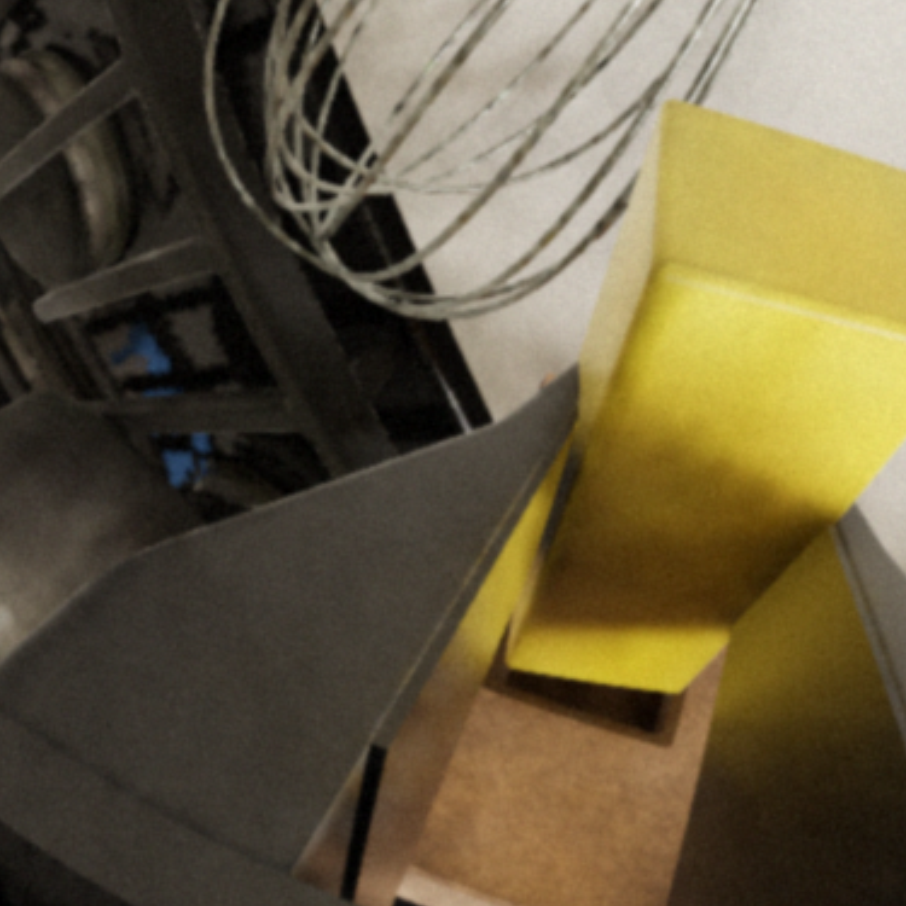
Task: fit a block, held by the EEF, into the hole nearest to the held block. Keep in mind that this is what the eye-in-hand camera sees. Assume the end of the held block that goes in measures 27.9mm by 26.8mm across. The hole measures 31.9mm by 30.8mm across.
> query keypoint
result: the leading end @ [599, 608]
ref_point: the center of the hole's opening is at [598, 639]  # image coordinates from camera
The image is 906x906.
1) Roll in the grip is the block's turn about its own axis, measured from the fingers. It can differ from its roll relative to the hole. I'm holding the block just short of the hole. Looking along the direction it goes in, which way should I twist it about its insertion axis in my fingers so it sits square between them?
Clockwise
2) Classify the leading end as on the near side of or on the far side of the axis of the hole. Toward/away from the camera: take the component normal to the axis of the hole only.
Near side
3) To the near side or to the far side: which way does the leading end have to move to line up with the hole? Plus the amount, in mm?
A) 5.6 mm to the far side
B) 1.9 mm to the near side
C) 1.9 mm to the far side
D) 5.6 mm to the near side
A
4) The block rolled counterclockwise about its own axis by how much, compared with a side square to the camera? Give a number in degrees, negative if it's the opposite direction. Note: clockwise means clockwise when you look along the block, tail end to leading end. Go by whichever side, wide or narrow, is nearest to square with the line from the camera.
22
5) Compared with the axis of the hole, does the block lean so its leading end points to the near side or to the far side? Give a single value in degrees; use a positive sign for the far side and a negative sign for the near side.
7
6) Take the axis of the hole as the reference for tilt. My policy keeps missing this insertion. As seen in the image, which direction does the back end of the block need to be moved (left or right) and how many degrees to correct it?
Left, 7 degrees
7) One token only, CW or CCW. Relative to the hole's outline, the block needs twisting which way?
CW
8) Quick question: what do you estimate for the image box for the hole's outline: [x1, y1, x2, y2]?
[487, 551, 698, 735]
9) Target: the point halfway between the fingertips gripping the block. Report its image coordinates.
[692, 438]
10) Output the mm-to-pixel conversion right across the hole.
5.4
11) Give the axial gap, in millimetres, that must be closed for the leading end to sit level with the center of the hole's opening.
18.7 mm
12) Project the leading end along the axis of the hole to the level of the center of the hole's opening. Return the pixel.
[585, 662]
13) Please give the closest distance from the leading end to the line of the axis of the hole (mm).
5.7
